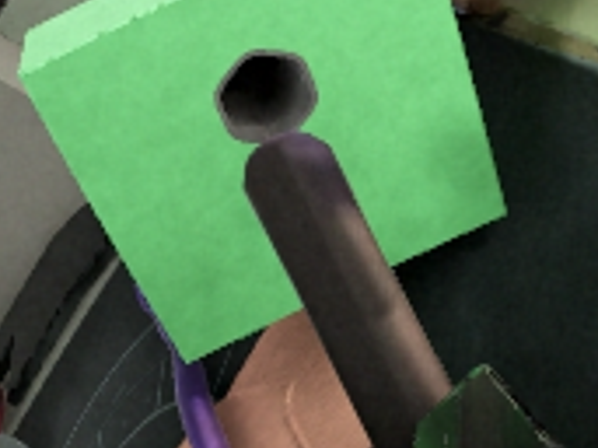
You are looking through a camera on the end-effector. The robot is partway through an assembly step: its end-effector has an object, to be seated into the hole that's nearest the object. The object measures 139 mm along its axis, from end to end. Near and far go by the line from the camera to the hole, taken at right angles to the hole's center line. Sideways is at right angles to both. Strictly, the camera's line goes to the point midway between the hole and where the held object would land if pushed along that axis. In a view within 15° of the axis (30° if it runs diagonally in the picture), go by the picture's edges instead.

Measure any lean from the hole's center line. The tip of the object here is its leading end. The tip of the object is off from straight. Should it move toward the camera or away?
away

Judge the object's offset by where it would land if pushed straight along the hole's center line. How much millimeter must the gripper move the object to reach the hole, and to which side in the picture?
3.9 mm to the right

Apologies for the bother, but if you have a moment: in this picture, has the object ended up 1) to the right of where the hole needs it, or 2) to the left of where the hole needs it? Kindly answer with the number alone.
2
